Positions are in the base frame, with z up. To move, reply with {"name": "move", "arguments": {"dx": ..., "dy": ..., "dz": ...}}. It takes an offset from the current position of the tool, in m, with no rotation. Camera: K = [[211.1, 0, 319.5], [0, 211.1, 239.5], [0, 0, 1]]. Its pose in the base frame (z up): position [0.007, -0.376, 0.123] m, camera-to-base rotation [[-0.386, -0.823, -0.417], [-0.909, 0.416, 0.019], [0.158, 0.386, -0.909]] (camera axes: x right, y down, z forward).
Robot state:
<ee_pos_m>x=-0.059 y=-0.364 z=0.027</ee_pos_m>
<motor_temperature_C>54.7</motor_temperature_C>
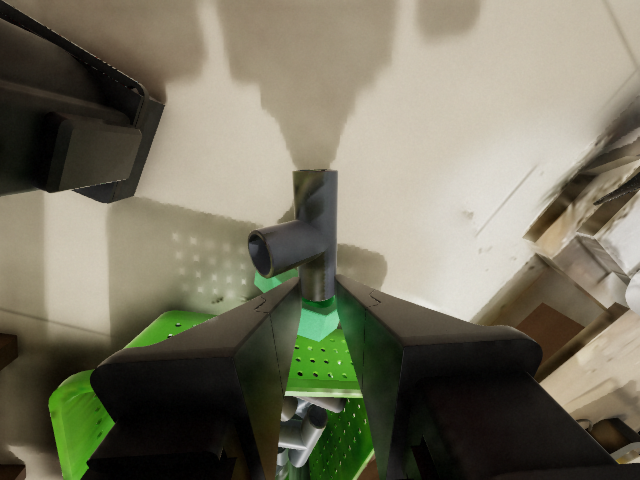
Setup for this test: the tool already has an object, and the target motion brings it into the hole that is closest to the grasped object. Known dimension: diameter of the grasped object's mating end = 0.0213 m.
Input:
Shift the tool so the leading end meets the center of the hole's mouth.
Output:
{"name": "move", "arguments": {"dx": -0.011, "dy": 0.004, "dz": -0.010}}
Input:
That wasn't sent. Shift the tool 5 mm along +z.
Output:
{"name": "move", "arguments": {"dx": 0.000, "dy": 0.000, "dz": 0.005}}
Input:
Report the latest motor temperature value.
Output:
54.7 C
